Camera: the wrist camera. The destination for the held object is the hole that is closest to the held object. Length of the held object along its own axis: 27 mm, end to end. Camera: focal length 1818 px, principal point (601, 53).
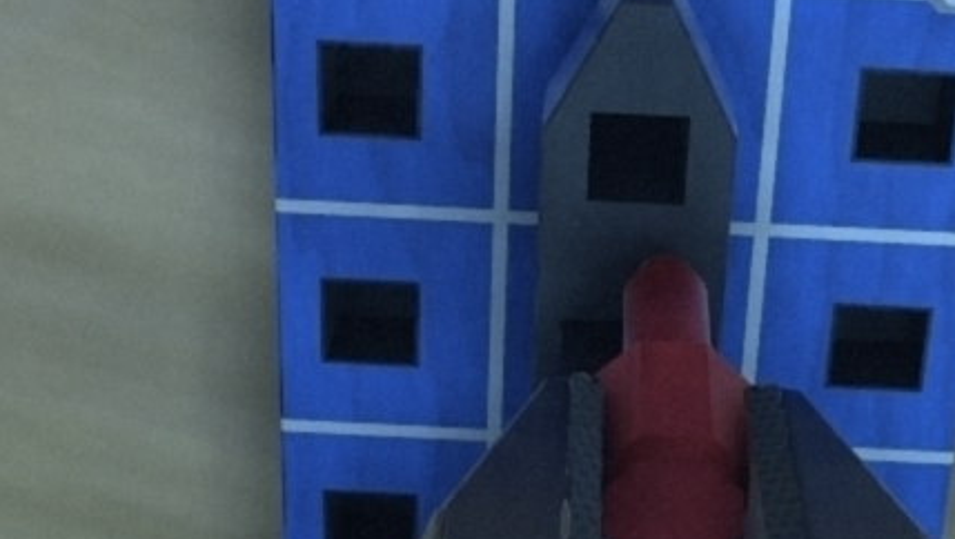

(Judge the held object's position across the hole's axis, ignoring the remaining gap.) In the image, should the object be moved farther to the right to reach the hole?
No
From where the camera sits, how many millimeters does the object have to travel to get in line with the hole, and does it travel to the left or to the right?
1.9 mm, to the left
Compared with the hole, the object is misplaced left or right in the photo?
Right
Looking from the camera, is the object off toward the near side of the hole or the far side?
Far side
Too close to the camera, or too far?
Too far.
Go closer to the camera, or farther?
Closer.
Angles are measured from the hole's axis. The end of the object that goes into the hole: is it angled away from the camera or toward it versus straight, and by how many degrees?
Toward the camera, 4°
